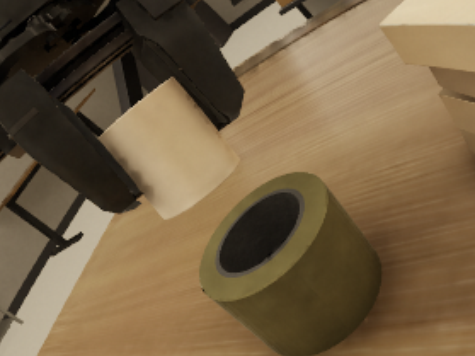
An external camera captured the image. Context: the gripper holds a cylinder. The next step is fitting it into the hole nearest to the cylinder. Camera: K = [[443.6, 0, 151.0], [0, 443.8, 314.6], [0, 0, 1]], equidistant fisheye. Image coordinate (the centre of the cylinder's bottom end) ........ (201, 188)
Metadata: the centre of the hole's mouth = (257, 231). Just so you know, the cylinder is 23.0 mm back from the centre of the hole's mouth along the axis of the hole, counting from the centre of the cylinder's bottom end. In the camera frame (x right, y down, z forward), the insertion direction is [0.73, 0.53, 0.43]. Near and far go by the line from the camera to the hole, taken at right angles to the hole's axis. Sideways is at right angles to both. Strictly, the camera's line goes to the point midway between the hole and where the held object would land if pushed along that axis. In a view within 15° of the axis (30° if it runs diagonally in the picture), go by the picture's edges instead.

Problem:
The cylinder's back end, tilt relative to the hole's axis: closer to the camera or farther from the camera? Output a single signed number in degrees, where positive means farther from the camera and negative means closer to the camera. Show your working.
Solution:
If it were straight, the cylinder would be seen about 70° from end-on
It's seen about 79° from end-on
Its back end leans 79 - 70 = 9° farther from the camera, so its lower end points closer to the camera
Answer: 9
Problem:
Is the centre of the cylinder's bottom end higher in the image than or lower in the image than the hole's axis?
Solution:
Lower
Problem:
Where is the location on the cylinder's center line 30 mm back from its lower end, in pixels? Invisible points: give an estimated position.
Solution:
(135, 111)
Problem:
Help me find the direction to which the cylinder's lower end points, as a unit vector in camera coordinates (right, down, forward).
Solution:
[0.64, 0.69, 0.33]
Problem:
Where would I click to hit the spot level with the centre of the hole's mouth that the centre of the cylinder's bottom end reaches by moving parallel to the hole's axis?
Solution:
(250, 235)
